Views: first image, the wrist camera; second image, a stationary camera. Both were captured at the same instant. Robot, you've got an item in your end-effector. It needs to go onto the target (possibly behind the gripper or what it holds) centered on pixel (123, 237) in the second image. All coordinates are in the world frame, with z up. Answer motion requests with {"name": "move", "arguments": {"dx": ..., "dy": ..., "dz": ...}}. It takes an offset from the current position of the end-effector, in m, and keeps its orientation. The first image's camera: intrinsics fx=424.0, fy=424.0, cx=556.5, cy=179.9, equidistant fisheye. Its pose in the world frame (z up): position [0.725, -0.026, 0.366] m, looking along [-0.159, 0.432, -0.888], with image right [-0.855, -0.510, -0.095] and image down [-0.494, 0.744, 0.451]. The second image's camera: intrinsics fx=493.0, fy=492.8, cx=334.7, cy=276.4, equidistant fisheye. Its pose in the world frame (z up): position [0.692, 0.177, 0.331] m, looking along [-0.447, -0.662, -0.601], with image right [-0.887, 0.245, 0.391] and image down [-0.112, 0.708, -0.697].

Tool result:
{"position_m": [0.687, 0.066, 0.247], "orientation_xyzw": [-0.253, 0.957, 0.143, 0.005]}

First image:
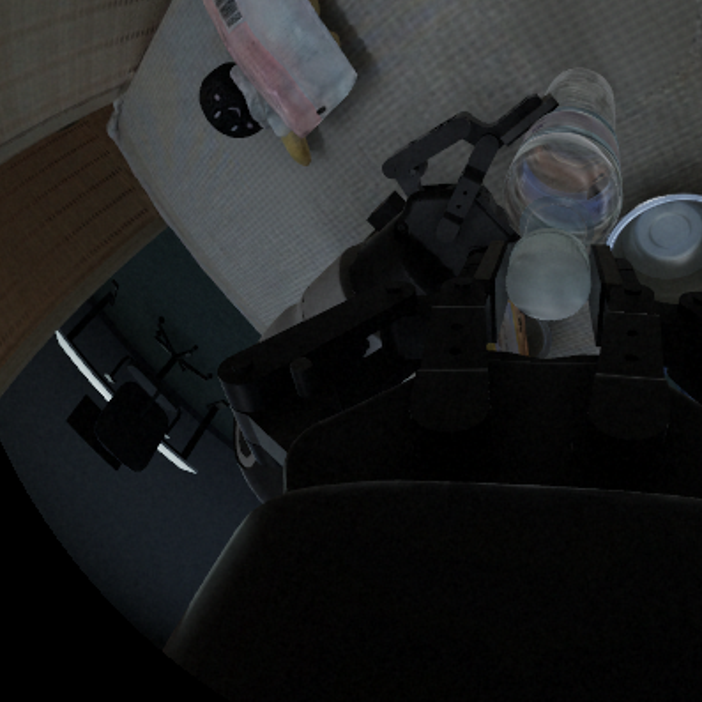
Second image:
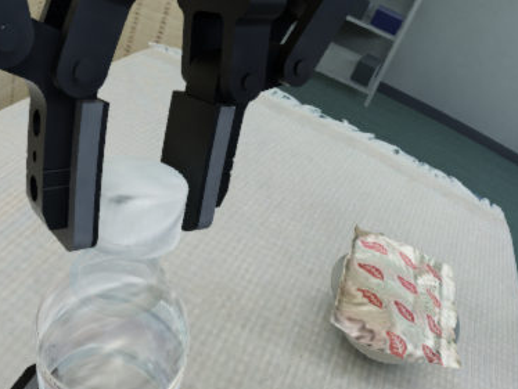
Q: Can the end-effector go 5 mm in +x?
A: {"name": "move", "arguments": {"dx": 0.005, "dy": 0.000, "dz": 0.000}}
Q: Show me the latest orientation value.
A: [-0.253, 0.957, 0.143, 0.005]
